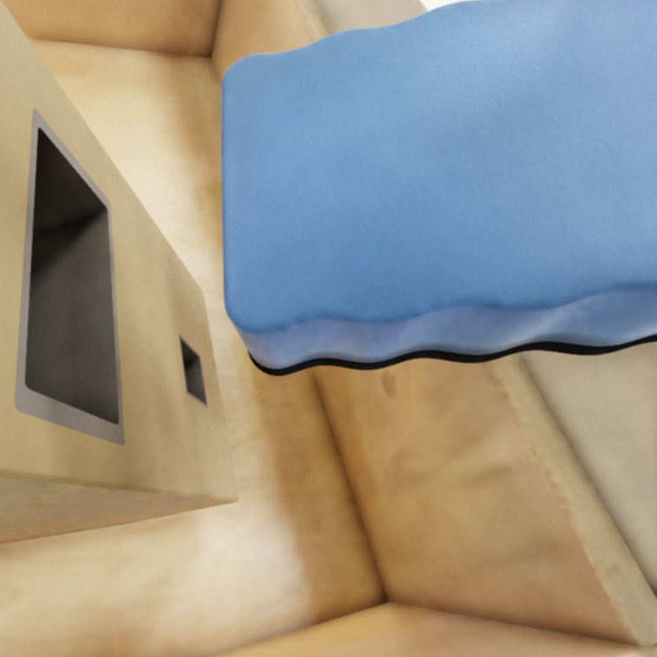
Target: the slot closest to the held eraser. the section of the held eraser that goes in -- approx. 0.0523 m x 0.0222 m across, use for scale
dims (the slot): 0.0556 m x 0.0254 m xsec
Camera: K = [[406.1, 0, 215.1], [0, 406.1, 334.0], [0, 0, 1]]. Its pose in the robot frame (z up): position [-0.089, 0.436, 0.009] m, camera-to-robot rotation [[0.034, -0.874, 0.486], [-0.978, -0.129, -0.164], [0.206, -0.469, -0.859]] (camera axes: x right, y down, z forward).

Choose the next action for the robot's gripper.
Tilt the held eraser's back end 10 degrees up in the image and 5 degrees farther from the camera, pivoting on its leading end. Roll it 4 degrees clockwise, as seen from its back end. Then slide it straight in.
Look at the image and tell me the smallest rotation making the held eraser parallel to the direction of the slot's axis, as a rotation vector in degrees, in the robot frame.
[-4, 4, 9]
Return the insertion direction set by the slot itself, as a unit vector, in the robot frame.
[-0.17, 0.85, -0.50]
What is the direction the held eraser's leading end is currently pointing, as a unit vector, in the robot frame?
[0.00, 0.90, -0.44]
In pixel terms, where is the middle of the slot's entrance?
(78, 272)
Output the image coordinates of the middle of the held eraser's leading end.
(232, 221)
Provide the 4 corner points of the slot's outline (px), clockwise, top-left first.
(38, 123), (107, 208), (119, 425), (24, 389)
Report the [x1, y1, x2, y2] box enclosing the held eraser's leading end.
[216, 67, 248, 366]
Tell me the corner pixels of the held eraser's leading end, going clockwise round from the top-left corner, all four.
(216, 67), (241, 159), (248, 366), (218, 323)
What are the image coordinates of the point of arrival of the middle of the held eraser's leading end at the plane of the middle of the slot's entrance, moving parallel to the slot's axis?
(79, 274)
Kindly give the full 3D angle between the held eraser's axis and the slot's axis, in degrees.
11 degrees
